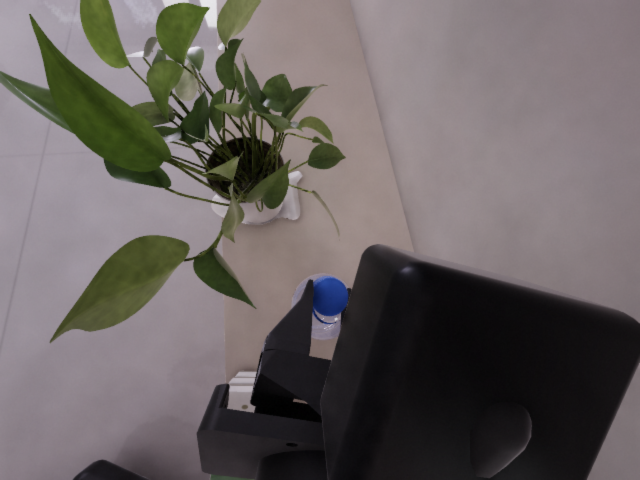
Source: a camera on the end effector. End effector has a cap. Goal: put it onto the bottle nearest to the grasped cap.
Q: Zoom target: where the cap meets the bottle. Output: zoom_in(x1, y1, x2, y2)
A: zoom_in(280, 250, 380, 350)
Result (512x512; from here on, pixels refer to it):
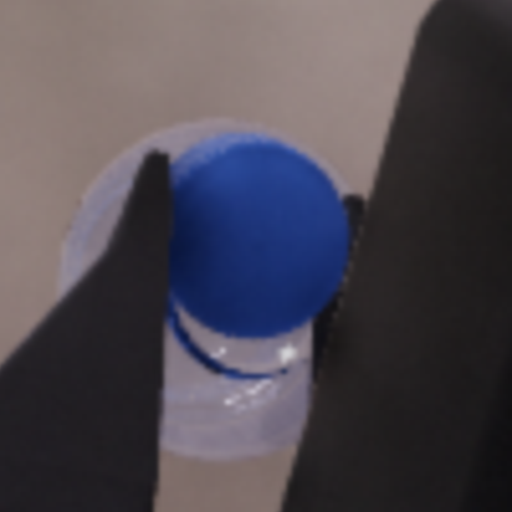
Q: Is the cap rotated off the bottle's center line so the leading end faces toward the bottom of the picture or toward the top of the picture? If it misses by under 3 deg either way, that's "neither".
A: up
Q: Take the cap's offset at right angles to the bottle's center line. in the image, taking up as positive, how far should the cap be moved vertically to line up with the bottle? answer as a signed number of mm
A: -8.9 mm
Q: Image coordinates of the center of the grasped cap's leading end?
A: (240, 228)
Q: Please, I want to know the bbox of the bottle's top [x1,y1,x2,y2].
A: [180, 206, 337, 372]
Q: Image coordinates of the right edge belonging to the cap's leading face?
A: (332, 228)
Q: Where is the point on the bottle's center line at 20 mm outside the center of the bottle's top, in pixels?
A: (279, 290)
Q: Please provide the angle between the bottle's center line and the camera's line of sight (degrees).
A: 8.3
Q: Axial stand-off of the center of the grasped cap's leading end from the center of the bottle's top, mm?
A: Unclear from nearly end-on: probably 3 to 23 mm. A look from the side would settle it.
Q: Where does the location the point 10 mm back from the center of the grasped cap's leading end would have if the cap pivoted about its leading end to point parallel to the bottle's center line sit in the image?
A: (248, 226)
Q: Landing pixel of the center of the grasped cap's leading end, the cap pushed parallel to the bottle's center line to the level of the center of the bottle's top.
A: (234, 230)
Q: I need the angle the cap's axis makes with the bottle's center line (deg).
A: 9.9
